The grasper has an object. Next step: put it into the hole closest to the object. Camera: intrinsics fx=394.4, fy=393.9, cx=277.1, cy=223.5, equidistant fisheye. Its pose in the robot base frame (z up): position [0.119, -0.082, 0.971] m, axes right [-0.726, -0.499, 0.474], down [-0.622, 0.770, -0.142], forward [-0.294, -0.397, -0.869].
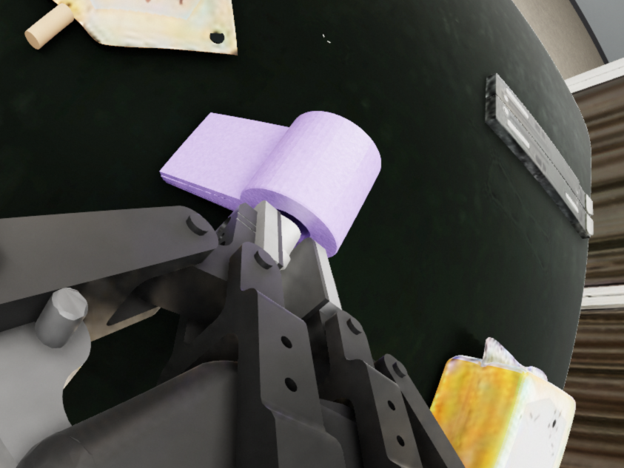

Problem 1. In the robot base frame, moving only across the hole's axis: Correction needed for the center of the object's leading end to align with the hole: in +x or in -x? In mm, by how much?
-x, 1.6 mm

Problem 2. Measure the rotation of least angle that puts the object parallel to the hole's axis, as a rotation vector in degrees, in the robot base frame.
[1, 0, -1]

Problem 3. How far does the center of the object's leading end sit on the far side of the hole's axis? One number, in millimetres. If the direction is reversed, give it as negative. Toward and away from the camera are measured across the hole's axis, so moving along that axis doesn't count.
-1.1

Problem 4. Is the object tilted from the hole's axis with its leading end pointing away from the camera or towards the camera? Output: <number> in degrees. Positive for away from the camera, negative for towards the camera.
-2
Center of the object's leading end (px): [283, 224]
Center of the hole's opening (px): [286, 225]
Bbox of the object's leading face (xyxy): [265, 211, 301, 236]
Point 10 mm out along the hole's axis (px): [273, 247]
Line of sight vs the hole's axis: 66°
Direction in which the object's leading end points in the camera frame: [0.50, -0.78, 0.37]

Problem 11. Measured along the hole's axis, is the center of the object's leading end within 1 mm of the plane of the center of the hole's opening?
Yes
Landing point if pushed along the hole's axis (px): [284, 222]
